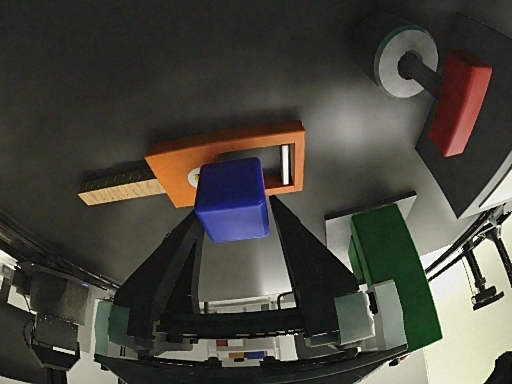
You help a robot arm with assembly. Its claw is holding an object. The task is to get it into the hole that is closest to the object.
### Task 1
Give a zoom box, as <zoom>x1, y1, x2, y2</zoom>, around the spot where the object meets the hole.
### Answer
<zoom>100, 40, 340, 280</zoom>
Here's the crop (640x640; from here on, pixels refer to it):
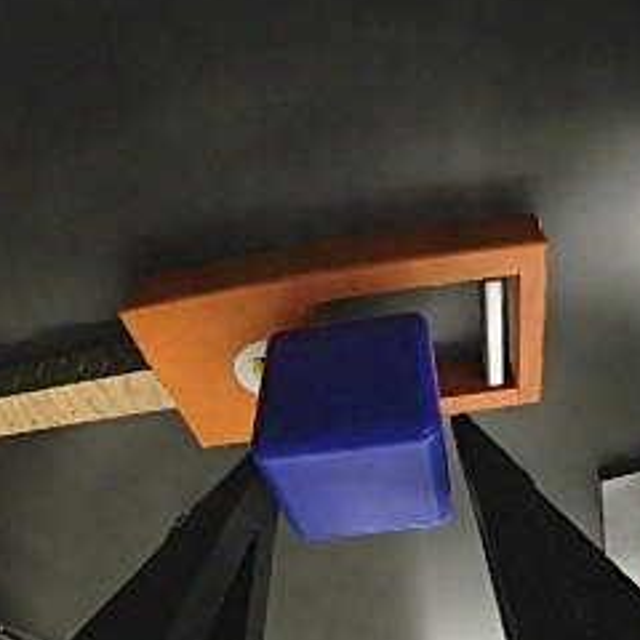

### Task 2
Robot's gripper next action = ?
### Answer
Swing the object's back end 4° to the far side, pivoting on its leading end. Shift the object 17 mm right. Then slide it straight in.

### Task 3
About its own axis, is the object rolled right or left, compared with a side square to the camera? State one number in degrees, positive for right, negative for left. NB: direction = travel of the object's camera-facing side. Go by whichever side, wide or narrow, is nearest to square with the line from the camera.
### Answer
-11
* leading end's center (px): (358, 370)
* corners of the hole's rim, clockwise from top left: (301, 305), (519, 274), (518, 387), (338, 412)
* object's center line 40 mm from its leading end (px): (358, 493)
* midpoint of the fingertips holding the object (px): (360, 433)
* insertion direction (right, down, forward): [-0.08, -0.78, 0.62]
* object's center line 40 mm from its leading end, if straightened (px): (363, 500)
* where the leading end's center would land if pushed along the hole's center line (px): (358, 356)
